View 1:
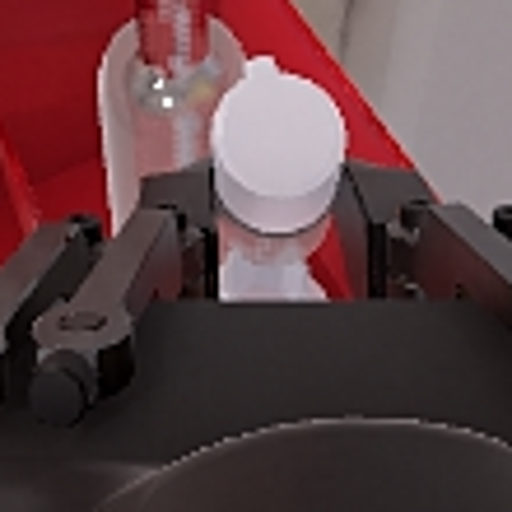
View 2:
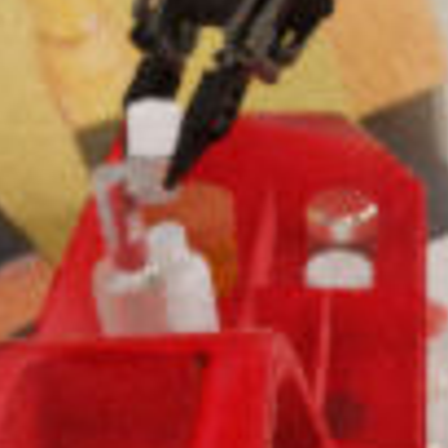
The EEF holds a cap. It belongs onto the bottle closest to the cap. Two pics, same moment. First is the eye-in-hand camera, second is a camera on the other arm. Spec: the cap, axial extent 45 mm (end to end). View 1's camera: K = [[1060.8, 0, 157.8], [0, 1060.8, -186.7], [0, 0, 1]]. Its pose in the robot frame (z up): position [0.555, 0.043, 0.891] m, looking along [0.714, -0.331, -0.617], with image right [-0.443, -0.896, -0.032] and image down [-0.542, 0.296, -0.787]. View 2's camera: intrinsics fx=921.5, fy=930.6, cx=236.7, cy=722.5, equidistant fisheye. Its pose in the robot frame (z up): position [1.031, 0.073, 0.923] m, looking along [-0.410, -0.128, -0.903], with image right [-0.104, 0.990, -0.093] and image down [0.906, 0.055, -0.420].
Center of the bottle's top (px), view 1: [265, 277]
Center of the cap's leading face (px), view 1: [271, 206]
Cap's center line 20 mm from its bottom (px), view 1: [274, 176]
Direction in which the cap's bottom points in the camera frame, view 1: [0.06, 0.59, 0.80]
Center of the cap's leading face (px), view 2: [152, 195]
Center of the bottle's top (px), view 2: [163, 234]
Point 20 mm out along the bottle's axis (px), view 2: [157, 201]
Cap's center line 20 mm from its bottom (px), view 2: [153, 155]
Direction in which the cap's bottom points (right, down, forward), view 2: [-0.07, 0.60, 0.80]
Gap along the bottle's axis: 25 mm
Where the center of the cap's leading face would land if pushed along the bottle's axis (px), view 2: [160, 236]
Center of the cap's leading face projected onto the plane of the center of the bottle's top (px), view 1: [267, 268]
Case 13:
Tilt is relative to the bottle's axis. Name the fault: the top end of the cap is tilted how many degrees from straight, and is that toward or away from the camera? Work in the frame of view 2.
11 degrees away from the camera
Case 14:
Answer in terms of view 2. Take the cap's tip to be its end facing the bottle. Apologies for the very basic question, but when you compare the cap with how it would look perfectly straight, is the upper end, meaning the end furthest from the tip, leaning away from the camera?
Yes
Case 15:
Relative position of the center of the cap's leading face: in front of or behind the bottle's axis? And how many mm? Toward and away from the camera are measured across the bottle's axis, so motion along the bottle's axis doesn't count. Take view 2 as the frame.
1 mm in front
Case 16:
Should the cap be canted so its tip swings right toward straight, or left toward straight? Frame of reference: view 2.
Right
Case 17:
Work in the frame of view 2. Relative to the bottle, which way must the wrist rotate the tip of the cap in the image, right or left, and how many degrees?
Right, 11 degrees
